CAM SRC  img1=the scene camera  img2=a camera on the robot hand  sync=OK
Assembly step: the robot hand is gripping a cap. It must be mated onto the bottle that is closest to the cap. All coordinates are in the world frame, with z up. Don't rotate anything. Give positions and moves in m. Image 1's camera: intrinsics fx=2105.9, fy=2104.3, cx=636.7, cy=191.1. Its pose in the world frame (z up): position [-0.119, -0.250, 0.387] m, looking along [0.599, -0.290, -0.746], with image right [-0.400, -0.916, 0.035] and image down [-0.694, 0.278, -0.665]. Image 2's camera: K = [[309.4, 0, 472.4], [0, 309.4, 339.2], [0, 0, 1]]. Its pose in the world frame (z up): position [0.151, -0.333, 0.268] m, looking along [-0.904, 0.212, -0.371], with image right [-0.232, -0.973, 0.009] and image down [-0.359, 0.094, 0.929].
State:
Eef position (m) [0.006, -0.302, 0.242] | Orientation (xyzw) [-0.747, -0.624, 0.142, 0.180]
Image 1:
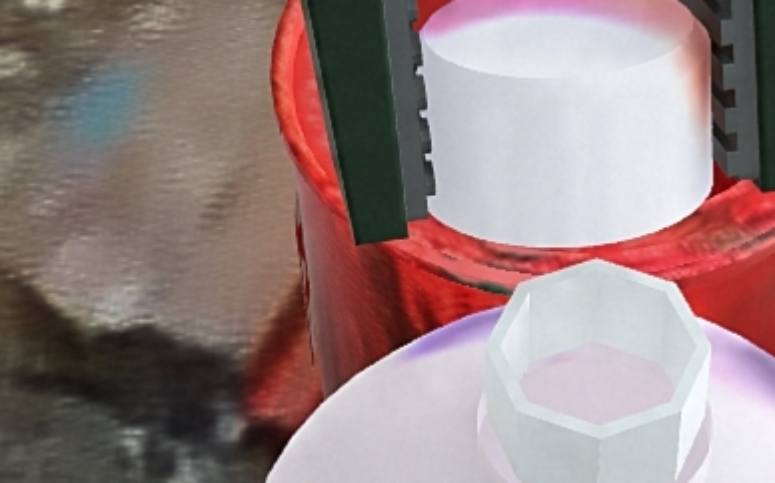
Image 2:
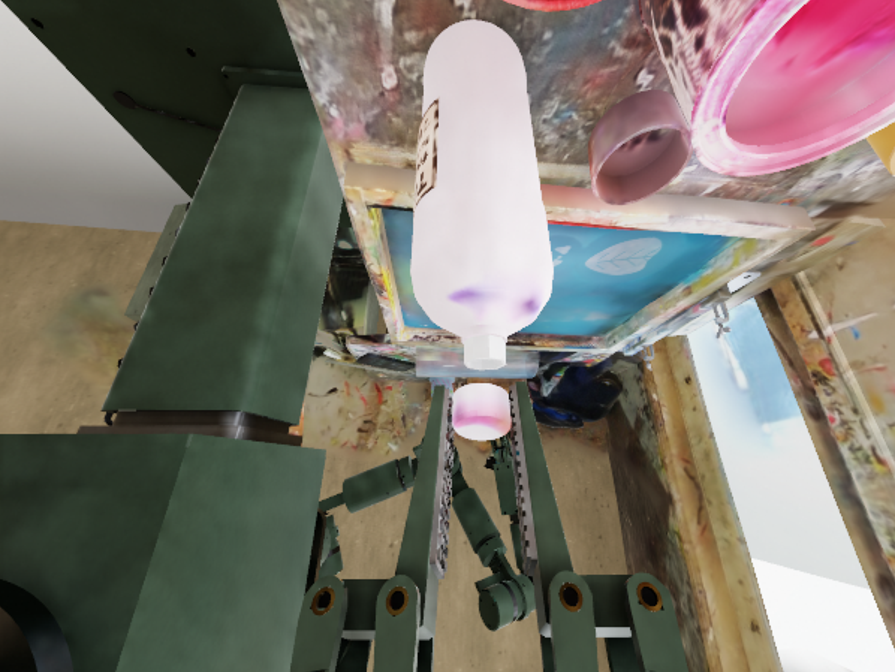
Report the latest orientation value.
[-0.747, -0.624, 0.142, 0.180]

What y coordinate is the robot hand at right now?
-0.302 m
